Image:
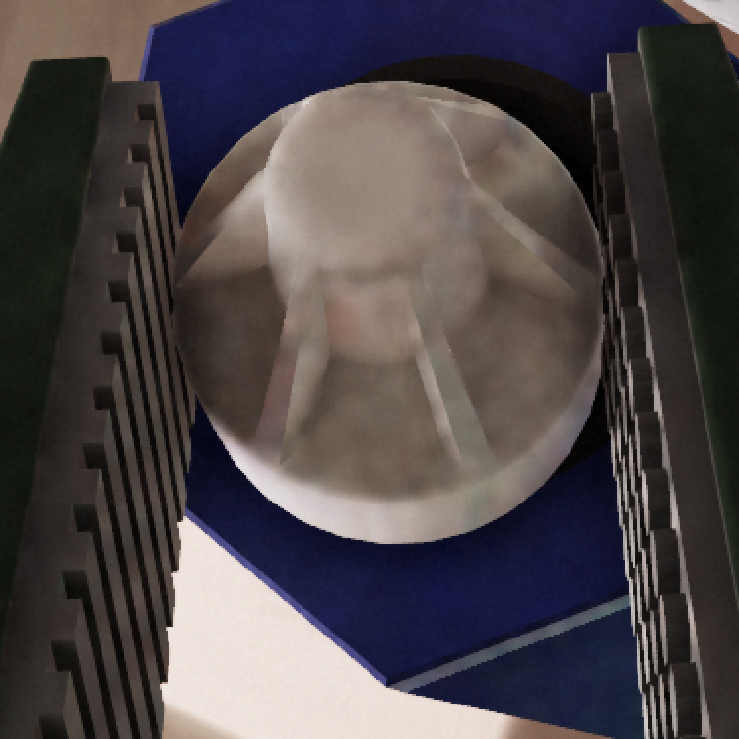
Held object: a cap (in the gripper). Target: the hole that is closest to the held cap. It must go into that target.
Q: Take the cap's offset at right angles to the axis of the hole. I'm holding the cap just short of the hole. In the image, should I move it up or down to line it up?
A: up

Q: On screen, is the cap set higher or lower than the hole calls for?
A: lower

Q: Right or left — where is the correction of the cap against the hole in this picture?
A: Right

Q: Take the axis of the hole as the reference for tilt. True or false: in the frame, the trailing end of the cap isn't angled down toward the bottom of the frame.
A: True

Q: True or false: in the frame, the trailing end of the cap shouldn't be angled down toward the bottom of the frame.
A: False
